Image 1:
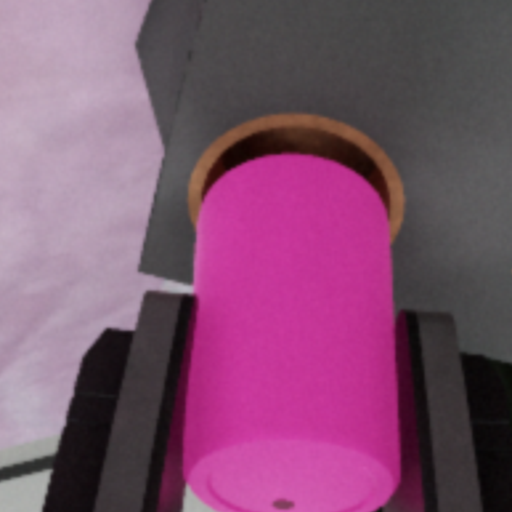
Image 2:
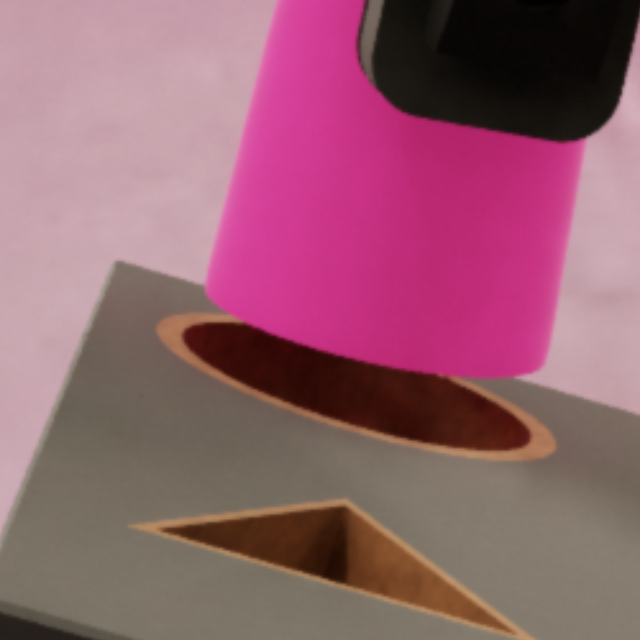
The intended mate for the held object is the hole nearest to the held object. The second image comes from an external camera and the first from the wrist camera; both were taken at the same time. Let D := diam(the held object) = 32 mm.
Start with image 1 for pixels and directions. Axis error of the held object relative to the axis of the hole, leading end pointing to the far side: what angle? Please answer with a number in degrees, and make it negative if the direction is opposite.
-5

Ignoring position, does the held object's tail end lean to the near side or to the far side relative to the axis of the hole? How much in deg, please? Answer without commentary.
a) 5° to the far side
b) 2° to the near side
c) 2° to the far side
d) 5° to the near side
a

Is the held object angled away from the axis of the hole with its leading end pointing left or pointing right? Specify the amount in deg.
0°
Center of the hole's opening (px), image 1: (295, 208)
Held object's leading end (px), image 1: (293, 229)
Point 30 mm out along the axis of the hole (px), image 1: (289, 335)
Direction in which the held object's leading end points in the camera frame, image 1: [0.01, -0.71, 0.70]
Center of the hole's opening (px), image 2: (357, 385)
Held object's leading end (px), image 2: (375, 322)
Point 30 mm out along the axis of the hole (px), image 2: (453, 68)
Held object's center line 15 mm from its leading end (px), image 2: (411, 162)
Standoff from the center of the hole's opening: 6.0 mm
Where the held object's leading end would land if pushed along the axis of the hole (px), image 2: (357, 384)
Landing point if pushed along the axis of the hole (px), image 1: (294, 208)
